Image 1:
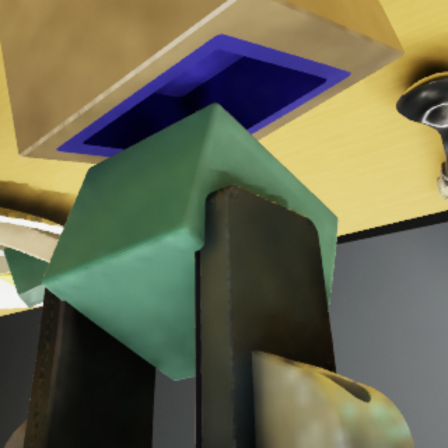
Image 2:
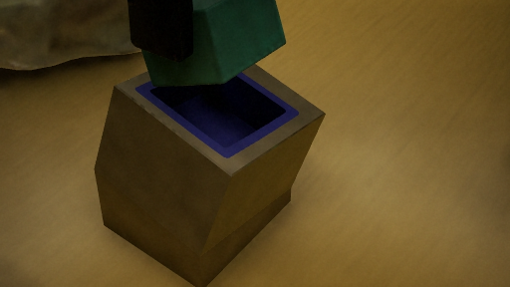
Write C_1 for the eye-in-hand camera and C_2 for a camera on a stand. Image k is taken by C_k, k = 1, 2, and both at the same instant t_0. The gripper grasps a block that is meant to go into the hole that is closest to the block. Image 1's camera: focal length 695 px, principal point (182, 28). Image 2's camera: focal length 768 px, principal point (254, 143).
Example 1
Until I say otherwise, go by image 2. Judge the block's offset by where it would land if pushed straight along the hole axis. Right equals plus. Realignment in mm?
3.8 mm
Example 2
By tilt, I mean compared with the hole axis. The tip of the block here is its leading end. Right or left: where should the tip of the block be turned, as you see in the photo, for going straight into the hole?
left
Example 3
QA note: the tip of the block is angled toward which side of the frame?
Right
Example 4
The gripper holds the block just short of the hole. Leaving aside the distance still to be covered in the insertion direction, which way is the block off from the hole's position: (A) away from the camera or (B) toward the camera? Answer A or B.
B
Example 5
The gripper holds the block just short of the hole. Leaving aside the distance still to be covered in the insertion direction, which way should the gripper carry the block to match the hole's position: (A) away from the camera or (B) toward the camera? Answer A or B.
A
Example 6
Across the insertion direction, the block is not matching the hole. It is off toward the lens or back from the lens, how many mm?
Toward the lens, 1.9 mm.
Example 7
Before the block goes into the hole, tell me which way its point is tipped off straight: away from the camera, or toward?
Toward
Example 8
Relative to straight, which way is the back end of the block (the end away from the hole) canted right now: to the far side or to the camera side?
Far side
